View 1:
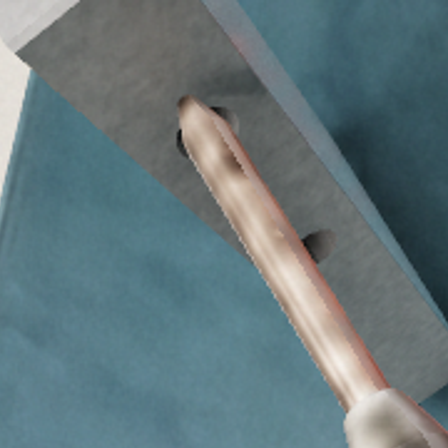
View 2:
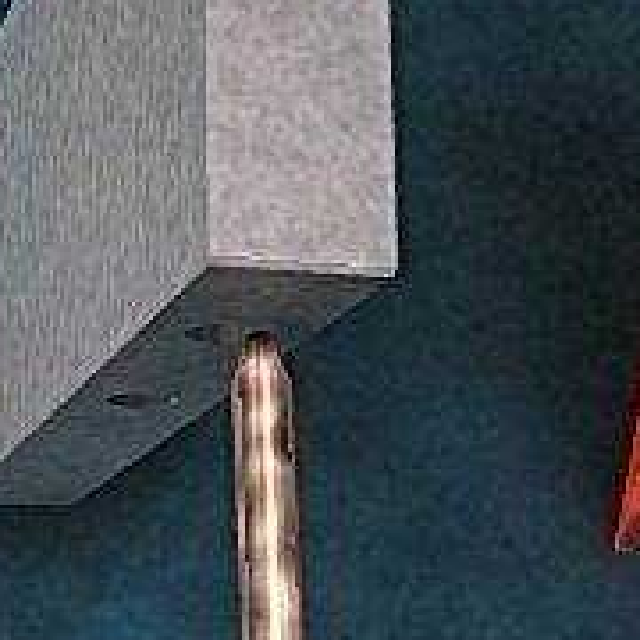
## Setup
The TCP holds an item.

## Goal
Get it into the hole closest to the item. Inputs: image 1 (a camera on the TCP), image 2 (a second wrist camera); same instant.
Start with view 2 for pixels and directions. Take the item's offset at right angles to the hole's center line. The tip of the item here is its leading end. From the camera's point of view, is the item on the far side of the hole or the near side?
The near side
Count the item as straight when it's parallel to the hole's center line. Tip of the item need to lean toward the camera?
Yes
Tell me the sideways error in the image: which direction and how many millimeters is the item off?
Right, 3 mm
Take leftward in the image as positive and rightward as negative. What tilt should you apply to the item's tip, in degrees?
-2°
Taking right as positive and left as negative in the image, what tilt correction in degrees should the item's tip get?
2°
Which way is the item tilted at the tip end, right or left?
Left
